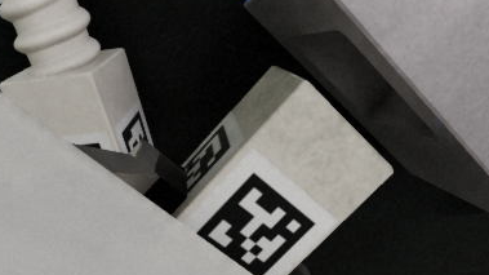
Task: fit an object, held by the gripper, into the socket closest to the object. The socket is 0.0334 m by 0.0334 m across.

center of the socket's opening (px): [355, 83]
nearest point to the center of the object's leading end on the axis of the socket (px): [330, 112]

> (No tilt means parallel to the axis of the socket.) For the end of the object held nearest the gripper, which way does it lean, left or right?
left
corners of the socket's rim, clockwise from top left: [286, 37], [340, 29], [442, 142], [365, 116]
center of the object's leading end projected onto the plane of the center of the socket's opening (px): [354, 83]
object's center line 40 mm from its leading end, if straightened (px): [223, 233]
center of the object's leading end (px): [329, 112]

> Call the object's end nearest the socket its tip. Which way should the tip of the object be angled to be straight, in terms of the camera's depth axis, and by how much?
Away from the camera, 4°

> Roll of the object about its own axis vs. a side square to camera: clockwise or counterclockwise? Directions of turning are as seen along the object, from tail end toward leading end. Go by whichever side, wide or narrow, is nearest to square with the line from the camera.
clockwise
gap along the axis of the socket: 0.9 cm
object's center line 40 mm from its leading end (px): [220, 225]
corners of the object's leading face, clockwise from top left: [273, 63], [306, 78], [397, 171], [344, 134]
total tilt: 5°
